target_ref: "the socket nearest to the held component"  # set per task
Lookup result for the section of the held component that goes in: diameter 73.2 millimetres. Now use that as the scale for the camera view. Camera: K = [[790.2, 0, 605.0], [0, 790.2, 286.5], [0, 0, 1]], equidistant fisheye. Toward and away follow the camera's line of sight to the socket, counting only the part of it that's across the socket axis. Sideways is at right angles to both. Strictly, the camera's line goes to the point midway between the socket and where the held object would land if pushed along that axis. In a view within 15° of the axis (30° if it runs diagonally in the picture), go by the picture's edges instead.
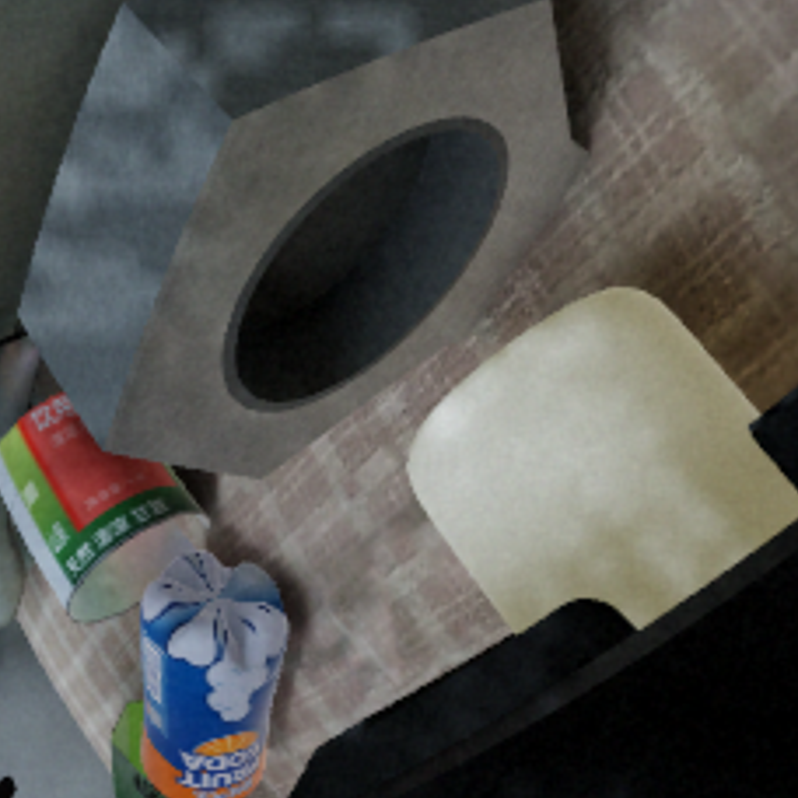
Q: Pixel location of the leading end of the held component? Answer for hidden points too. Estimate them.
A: (521, 376)

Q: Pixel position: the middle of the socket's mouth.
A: (376, 275)

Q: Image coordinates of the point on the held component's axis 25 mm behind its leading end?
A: (587, 460)

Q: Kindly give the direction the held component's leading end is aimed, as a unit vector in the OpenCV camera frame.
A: [-0.62, -0.75, 0.25]

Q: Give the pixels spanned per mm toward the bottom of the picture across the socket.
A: 4.4

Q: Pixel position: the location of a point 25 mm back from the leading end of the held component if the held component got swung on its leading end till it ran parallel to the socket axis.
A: (600, 448)

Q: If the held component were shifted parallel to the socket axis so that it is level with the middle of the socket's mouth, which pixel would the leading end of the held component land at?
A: (415, 276)

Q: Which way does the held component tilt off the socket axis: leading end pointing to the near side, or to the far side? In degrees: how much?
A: 1° to the far side

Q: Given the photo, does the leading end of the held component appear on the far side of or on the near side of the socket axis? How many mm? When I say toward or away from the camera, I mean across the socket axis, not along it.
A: 17 mm to the far side

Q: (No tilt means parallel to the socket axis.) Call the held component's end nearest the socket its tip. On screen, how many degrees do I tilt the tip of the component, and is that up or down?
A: 10°, down

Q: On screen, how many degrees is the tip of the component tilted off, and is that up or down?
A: 10°, up
